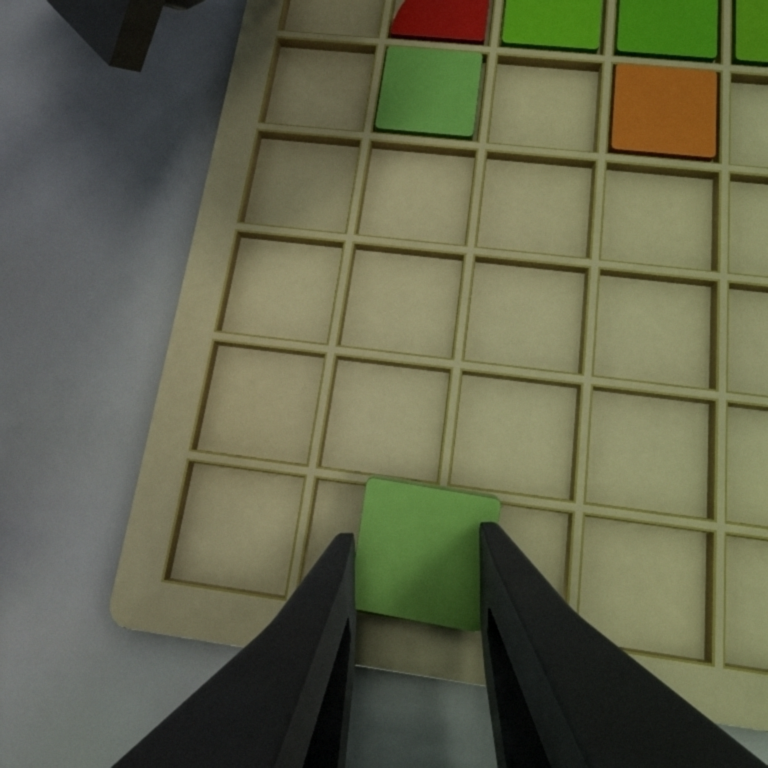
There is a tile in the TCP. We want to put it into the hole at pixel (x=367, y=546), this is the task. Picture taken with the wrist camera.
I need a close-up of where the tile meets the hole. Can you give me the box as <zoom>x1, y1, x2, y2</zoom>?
<zoom>90, 298, 560, 768</zoom>
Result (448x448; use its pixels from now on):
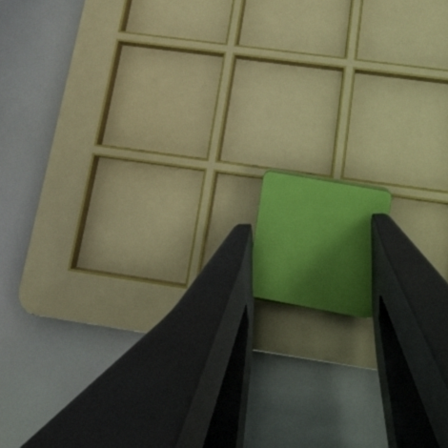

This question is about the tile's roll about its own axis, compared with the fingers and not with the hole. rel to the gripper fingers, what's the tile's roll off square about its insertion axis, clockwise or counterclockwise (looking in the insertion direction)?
clockwise

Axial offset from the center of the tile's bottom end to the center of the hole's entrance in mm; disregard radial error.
Unclear when looking along the axis: about 13 to 27 mm. A side view would help.
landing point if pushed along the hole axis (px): (317, 237)
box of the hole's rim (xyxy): [196, 171, 329, 306]

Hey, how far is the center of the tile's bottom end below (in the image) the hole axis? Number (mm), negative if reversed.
0.0
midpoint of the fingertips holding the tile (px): (311, 243)
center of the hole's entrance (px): (264, 236)
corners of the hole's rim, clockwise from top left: (215, 171), (329, 187), (316, 306), (196, 287)

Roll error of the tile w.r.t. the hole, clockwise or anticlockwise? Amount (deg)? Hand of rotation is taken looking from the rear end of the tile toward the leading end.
clockwise, 2°

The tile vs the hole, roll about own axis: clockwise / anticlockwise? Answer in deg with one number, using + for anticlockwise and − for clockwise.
-2

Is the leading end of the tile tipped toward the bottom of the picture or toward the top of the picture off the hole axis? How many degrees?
up, 15°
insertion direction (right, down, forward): [0.05, 0.23, 0.97]
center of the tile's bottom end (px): (318, 238)
